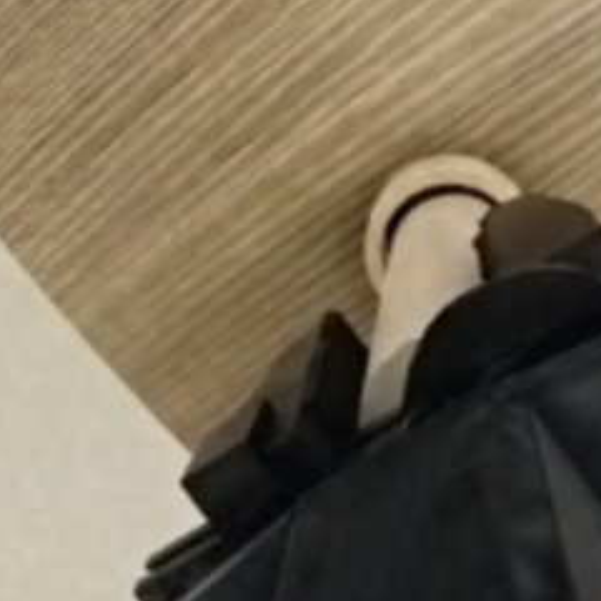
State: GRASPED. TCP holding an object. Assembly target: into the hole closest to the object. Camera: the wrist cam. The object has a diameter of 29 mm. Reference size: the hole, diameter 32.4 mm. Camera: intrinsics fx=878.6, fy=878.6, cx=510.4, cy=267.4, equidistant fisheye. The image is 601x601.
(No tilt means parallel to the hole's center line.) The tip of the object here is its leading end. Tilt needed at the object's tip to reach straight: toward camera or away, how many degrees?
Toward, 4°
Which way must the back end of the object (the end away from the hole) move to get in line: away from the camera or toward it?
Away from the camera
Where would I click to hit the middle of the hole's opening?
(450, 252)
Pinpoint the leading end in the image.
(453, 255)
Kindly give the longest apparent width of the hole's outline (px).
139
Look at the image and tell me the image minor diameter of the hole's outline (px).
131
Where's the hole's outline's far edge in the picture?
(451, 317)
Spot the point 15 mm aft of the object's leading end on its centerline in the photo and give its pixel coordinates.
(454, 273)
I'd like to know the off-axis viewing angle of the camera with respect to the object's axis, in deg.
15
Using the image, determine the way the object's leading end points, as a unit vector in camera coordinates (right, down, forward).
[-0.08, -0.27, 0.96]
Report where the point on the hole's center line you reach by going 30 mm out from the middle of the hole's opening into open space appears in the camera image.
(451, 298)
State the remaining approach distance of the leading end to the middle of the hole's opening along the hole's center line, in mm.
1.8 mm
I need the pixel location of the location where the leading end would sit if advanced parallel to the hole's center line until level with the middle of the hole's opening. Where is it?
(453, 252)
